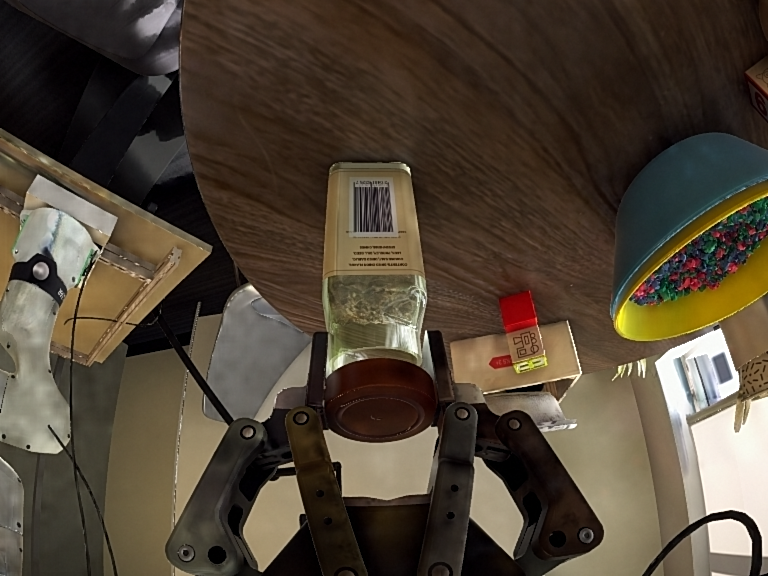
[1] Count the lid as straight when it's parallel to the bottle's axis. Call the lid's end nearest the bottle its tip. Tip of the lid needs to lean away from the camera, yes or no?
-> No
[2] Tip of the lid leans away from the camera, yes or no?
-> Yes
